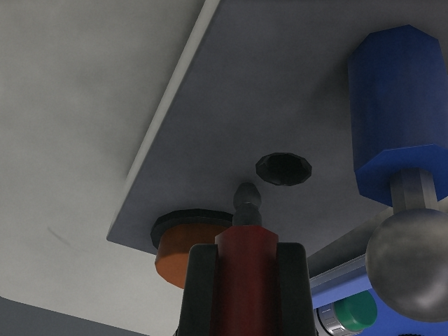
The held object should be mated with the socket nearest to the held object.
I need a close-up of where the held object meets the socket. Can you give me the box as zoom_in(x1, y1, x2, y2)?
zoom_in(160, 120, 350, 310)
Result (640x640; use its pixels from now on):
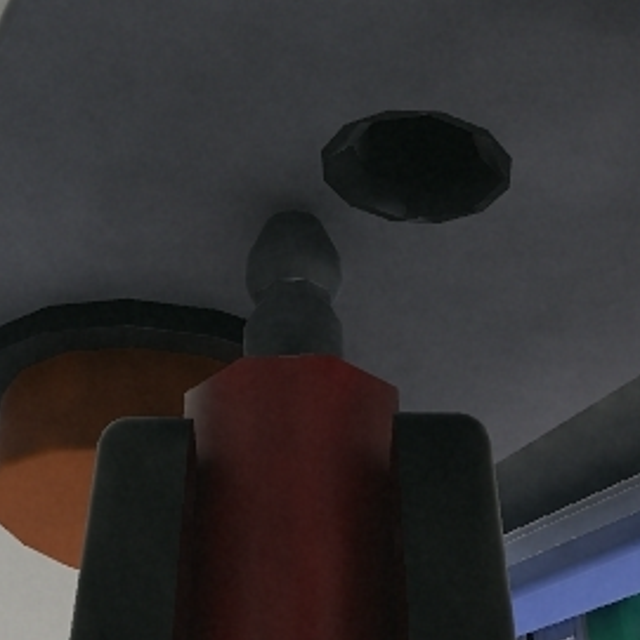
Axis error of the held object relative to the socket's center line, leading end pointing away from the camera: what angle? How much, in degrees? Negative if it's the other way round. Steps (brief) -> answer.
If it were straight, the held object would be seen about 56° from end-on
It's seen about 52° from end-on
Its rear end leans 56 - 52 = 4° nearer to the camera, so its leading end points further from the camera
So: 4
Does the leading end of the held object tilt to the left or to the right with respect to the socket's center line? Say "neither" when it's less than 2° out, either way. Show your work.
Leading end at (293, 226)
30 mm back along its center line: (293, 555)
If it were straight, that would be at (251, 564)
The difference has a component of 42.0 px to the right
At about 13.9 px/mm, that's 42.0 / 13.9 = 3.0 mm
Its rear end leans asin(3.0 / 30) = 6° that way, so its leading end points to the left
So: left
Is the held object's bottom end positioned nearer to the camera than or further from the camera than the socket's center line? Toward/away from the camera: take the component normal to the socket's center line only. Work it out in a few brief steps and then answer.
Leading end at (293, 226), socket at (415, 169)
Gap along the axis ≈ 1.1 mm
Pushed straight in, it lands at (294, 215)
Its miss has a component of 57.6 px further from the camera
Scale that way ≈ 6.98 px/mm
Offset = 57.6 / 6.98 = 8.3 mm
So: further
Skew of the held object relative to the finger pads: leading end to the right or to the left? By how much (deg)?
0°
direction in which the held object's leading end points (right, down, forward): [0.04, -0.76, 0.65]
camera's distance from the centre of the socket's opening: 11.5 cm
